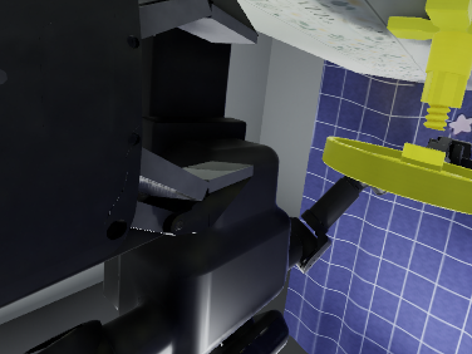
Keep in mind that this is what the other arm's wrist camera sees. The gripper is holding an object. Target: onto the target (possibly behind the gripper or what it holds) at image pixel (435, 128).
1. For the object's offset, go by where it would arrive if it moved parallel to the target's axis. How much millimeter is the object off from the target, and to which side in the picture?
5 mm to the left
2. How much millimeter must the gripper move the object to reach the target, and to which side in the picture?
5 mm to the right
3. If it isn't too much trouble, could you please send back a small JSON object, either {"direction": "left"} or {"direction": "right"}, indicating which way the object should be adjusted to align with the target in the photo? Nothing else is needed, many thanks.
{"direction": "right"}
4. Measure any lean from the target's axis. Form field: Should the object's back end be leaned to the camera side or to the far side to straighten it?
The back end should be leaned 8° to the far side.
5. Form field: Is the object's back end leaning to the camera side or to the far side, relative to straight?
The back end leans 8° to the camera side.
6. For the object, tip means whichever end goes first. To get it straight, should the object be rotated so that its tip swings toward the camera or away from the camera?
Toward the camera
